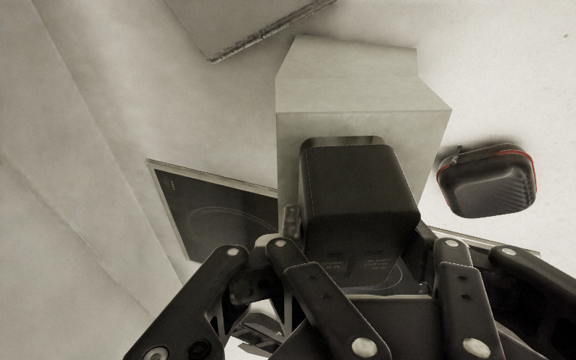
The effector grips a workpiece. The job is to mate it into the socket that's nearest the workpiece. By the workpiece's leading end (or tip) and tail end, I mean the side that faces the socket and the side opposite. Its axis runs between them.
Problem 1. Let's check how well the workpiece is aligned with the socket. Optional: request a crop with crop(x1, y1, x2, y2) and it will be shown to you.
crop(240, 30, 470, 260)
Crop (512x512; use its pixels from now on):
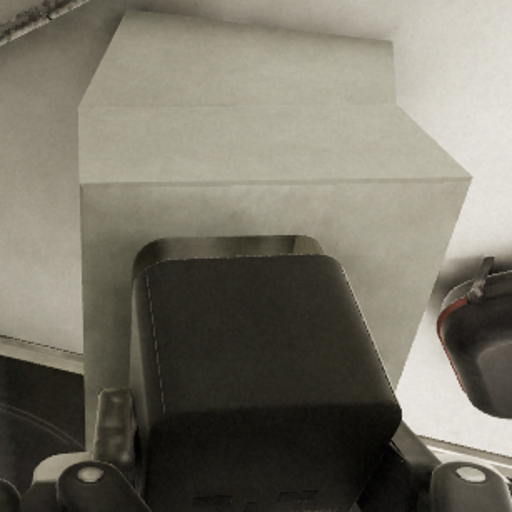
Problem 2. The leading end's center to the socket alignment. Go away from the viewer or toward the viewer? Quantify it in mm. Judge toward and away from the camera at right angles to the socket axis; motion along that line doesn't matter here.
away, 8.2 mm
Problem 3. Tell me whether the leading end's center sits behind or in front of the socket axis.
in front
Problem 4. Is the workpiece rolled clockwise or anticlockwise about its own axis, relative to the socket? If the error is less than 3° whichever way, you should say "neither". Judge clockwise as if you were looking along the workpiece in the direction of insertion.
neither
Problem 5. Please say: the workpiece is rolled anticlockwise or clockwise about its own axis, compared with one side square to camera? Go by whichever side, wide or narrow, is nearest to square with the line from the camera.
clockwise
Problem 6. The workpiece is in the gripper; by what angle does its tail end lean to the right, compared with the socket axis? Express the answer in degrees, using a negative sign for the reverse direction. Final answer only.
-2.1
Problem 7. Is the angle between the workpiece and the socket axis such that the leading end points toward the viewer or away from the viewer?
toward
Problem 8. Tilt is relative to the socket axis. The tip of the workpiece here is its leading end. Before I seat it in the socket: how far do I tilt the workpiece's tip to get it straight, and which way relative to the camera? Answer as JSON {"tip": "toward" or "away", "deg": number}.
{"tip": "away", "deg": 10.1}
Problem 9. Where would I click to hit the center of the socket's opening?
(217, 355)
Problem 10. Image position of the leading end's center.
(221, 363)
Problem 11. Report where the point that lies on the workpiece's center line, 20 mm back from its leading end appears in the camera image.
(235, 428)
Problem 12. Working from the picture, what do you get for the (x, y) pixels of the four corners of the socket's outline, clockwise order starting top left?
(133, 237), (332, 234), (281, 446), (126, 450)
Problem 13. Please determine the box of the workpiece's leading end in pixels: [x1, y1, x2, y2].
[126, 250, 351, 446]
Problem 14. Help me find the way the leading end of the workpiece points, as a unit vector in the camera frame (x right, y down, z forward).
[-0.05, -0.75, 0.66]
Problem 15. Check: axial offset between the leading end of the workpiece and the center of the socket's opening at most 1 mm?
no
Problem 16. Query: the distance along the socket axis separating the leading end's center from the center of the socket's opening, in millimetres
12.6 mm
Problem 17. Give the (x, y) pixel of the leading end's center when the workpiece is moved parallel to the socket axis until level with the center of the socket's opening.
(213, 333)
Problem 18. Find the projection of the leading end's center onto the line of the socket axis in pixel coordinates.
(225, 386)
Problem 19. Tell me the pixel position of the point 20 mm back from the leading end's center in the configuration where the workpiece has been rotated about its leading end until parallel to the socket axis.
(236, 419)
